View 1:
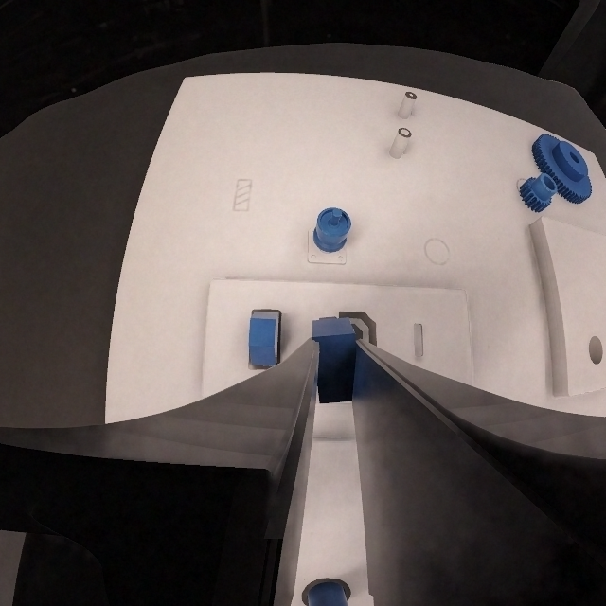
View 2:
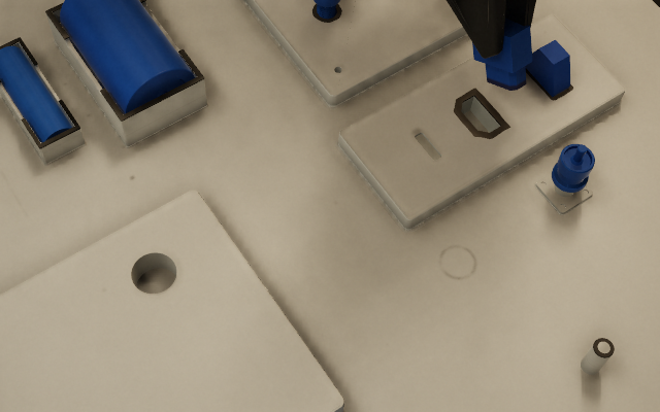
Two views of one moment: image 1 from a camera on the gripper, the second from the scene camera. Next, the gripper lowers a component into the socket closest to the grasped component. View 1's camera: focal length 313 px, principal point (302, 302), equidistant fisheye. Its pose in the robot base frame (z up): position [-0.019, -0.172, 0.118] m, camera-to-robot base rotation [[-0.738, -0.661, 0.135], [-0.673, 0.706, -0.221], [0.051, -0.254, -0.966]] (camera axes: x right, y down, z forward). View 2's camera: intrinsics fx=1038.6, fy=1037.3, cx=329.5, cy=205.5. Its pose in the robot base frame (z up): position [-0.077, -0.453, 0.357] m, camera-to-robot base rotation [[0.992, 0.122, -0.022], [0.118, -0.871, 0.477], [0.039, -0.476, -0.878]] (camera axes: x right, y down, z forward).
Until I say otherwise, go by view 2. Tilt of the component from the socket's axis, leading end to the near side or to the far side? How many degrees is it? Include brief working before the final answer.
Leading end at (504, 82)
10 mm back along its center line: (503, 61)
If it were straight, that would be at (509, 68)
The difference has a component of 6.7 px to the far side
At about 1.97 px/mm, that's 6.7 / 1.97 = 3.4 mm
Its tail end leans asin(3.4 / 10) = 20° that way, so its leading end points to the near side
=> Near side, 20°
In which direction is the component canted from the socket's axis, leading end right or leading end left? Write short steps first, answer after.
Leading end at (504, 82)
10 mm back along its center line: (503, 61)
If it were straight, that would be at (509, 68)
The difference has a component of 8.0 px left
At about 2.48 px/mm, that's 8.0 / 2.48 = 3.2 mm
Its tail end leans asin(3.2 / 10) = 19° that way, so its leading end points right
=> Right
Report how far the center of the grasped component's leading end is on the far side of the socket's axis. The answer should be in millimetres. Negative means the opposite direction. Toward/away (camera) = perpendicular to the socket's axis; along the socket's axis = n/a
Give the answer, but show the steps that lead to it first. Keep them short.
View 2: leading end at (504, 82), socket at (478, 115)
View 1: leading end at (332, 339), socket at (357, 340)
Let g be the gap along the axis, d the offset away from view 2's camera, and s the offset to the right in view 2
s ≈ 6.2 mm
In view 2 it looks 16.0 mm out along the axis: 0.57 g + 0.82 d - 0.01 s = 16.0
In view 1 it looks -7.6 mm out along the axis: 0.26 g - 0.96 d - 0.08 s = -7.6
Solving: g = 12.6 mm, d = 10.8 mm
=> +10.8
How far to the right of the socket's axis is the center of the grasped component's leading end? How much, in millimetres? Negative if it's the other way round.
+6.2
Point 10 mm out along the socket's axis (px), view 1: (363, 336)
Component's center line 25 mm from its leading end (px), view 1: (336, 368)
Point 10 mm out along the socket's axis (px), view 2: (482, 102)
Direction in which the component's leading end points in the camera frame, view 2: [0.17, 0.80, 0.58]
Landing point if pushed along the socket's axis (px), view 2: (499, 99)
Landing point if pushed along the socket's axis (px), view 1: (327, 343)
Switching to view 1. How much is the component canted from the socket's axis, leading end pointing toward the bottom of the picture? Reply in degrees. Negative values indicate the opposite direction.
-28
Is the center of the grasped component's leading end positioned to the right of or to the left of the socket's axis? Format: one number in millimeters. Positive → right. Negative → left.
-12.4
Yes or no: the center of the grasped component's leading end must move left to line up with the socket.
No
